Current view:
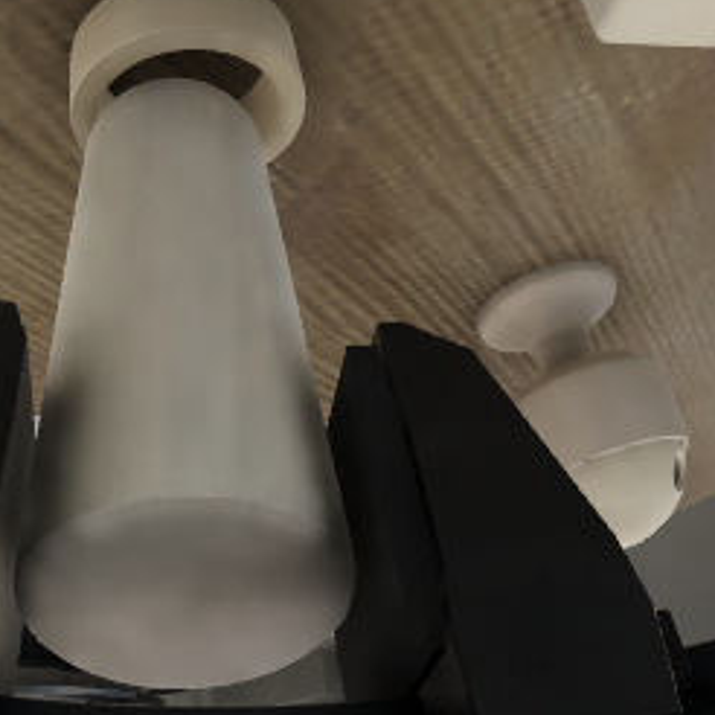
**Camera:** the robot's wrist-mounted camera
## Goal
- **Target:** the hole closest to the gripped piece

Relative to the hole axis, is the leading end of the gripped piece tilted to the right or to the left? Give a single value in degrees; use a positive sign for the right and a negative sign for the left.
0
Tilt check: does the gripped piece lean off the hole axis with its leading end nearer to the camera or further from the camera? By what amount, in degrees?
24° further
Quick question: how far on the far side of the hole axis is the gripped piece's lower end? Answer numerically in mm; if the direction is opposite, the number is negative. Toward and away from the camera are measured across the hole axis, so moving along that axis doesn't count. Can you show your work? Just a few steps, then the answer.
Leading end at [173, 159], hole at [189, 119]
Gap along the axis ≈ 8.6 mm
Pushed straight in, it lands at [170, 121]
Its miss has a component of 0.2 px further from the camera
Scale that way ≈ 3.88 px/mm
Offset = 0.2 / 3.88 = 0.1 mm
Final answer: +0.1
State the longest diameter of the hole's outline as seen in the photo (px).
187
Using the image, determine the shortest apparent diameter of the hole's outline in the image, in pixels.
126
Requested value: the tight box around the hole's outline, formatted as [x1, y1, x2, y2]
[95, 51, 281, 179]
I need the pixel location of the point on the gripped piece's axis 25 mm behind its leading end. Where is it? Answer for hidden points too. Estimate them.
[178, 233]
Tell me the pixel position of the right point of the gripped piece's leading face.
[261, 150]
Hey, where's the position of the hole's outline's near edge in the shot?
[183, 51]
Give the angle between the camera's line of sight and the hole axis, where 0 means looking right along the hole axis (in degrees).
47
